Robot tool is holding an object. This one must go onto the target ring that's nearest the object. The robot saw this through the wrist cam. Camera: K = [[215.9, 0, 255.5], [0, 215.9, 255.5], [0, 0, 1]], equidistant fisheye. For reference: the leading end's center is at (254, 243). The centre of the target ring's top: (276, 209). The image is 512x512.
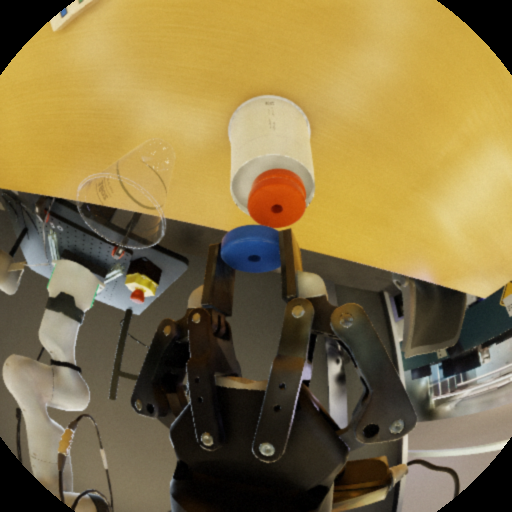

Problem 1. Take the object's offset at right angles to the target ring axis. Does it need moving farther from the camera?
No.
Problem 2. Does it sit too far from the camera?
Yes.
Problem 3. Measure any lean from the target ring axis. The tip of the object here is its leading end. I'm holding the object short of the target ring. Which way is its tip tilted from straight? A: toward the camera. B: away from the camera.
A
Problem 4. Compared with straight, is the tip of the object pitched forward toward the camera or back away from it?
The tip is pitched forward toward the camera.
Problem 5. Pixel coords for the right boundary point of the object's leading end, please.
(287, 243)
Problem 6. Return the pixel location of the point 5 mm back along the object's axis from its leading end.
(254, 251)
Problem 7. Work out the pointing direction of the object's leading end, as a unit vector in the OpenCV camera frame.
[0.02, -0.86, 0.51]
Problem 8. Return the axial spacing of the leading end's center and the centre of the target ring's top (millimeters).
25 mm
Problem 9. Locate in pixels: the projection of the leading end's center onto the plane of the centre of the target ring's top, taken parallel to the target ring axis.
(255, 213)
